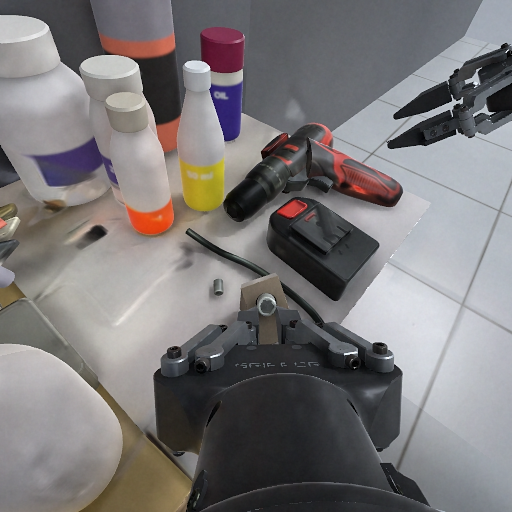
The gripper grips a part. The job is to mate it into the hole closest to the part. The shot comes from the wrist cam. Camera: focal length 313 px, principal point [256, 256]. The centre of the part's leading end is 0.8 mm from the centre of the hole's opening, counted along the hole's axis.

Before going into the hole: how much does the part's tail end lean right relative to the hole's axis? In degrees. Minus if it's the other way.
-1

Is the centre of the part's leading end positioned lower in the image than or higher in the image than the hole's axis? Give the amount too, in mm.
higher, 1.5 mm

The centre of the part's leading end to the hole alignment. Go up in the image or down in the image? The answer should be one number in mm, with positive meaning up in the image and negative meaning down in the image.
-1.5
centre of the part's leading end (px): [266, 301]
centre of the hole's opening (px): [266, 303]
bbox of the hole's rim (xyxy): [255, 292, 277, 314]
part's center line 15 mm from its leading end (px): [266, 306]
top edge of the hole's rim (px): [266, 292]
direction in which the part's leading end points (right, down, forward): [0.01, -0.06, 1.00]
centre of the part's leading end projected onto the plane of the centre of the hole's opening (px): [266, 301]
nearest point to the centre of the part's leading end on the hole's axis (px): [266, 303]
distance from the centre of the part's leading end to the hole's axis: 1.6 mm
